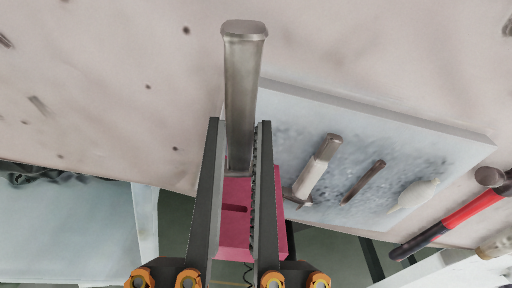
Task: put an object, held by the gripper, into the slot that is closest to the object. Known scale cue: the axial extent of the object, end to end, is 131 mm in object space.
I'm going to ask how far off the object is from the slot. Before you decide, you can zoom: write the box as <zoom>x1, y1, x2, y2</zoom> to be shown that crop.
<zoom>150, 100, 330, 280</zoom>
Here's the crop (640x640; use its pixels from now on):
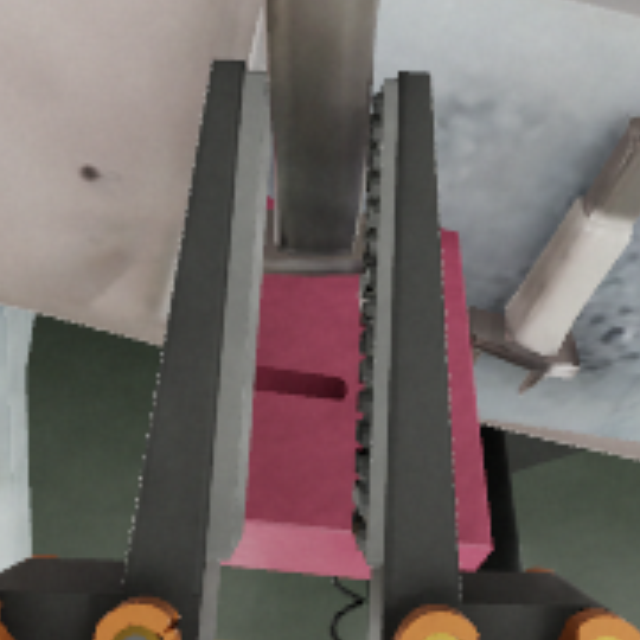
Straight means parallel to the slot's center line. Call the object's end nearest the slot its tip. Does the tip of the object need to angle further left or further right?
Further left
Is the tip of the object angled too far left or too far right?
Too far right
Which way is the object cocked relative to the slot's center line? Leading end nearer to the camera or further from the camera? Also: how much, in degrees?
14 deg further
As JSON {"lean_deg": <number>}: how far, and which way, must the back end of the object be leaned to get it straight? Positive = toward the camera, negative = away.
{"lean_deg": -14}
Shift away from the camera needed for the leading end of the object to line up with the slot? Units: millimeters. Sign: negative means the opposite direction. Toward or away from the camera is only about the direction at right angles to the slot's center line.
10.4
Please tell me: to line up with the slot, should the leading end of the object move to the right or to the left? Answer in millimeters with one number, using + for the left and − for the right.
-2.7
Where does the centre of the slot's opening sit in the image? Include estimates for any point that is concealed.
[291, 382]
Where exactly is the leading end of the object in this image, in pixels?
[307, 310]
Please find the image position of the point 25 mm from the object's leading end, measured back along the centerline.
[309, 254]
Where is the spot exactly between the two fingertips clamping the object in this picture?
[320, 110]
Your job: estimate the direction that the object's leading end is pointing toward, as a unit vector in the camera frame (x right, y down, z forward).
[-0.07, 0.58, 0.81]
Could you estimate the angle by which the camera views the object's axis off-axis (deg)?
26
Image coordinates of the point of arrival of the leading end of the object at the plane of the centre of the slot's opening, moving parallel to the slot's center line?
[268, 412]
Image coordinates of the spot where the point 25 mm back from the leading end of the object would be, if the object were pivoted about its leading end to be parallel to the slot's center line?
[335, 237]
